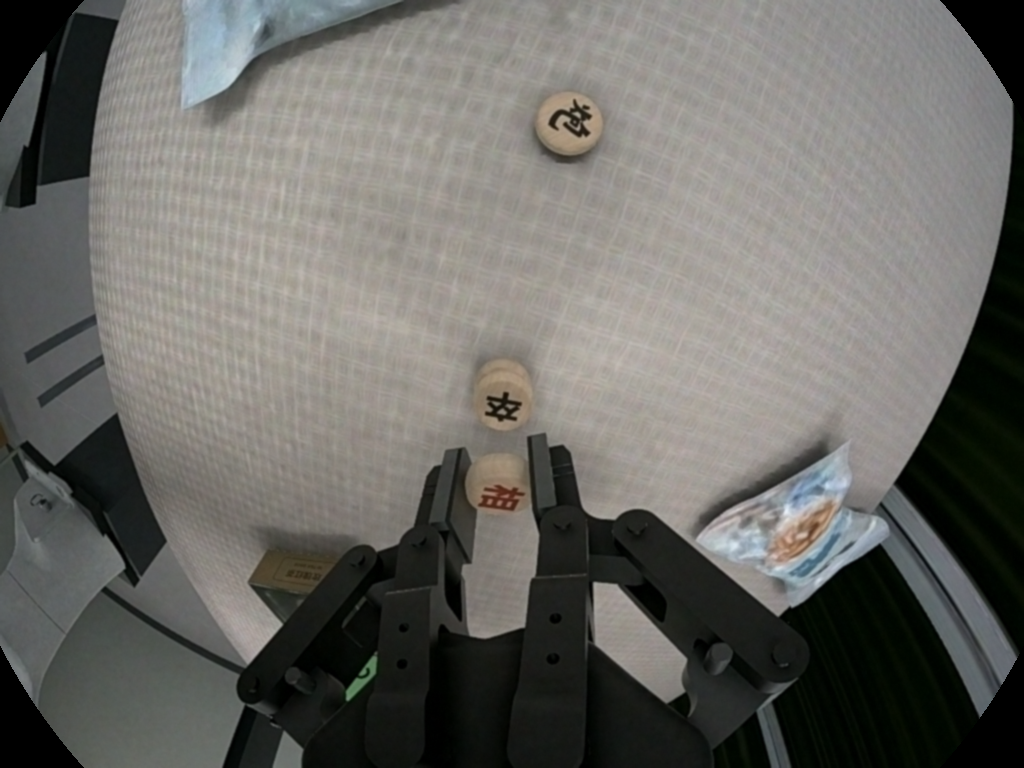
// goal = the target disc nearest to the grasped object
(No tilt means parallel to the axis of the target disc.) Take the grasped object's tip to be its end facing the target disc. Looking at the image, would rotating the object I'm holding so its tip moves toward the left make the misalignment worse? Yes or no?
Yes
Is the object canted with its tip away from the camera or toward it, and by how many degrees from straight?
Tip toward the camera, 11°
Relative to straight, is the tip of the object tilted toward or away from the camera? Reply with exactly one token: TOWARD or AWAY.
TOWARD
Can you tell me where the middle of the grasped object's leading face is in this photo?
(500, 472)
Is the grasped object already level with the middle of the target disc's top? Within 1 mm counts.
No
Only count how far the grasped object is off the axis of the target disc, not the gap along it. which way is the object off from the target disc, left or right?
right
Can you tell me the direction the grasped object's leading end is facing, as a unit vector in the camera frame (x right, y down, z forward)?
[-0.04, -0.62, 0.79]
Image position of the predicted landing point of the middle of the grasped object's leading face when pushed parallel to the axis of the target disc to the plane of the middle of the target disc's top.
(504, 429)
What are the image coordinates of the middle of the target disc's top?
(503, 407)
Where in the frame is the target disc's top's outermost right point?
(532, 409)
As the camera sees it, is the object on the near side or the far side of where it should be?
the far side
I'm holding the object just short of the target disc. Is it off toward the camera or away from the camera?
It's off away from the camera.
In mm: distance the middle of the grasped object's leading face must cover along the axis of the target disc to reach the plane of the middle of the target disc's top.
27.5 mm
